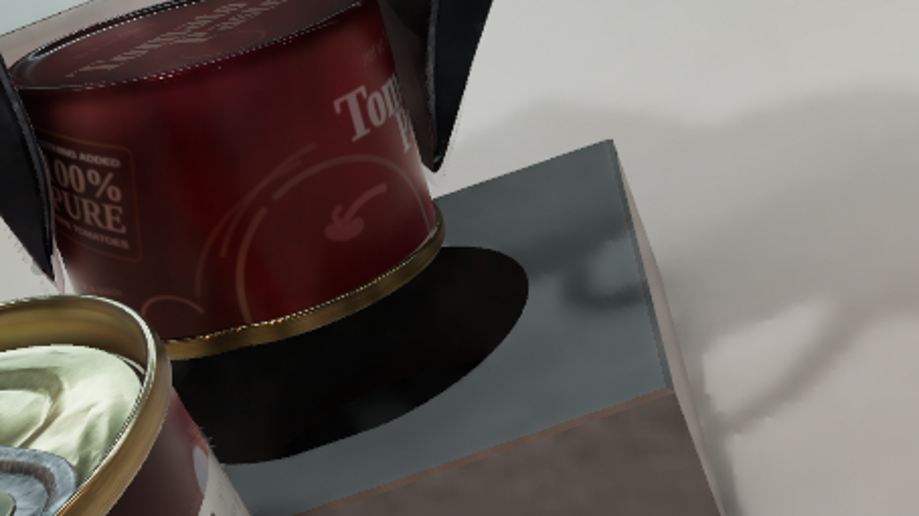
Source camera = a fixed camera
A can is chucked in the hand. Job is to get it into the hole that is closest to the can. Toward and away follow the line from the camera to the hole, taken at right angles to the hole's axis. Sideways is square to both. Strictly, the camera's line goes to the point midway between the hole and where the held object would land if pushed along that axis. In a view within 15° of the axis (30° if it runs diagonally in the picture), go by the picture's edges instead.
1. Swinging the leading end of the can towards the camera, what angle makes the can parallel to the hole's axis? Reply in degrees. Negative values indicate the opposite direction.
-1
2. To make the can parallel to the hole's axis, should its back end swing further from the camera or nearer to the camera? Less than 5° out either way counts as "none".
none
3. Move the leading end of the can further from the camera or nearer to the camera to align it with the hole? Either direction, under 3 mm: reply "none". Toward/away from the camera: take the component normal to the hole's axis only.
Nearer
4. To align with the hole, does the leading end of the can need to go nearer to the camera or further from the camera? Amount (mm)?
15 mm nearer
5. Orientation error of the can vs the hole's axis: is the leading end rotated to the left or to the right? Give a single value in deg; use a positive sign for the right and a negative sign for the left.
-8
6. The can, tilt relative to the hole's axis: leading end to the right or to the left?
Left
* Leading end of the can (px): [268, 276]
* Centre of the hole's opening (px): [347, 345]
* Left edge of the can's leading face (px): [81, 334]
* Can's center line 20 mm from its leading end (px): [228, 151]
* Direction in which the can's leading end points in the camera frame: [0.18, 0.91, 0.37]
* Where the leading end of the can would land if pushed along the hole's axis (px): [292, 327]
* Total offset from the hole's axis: 16 mm
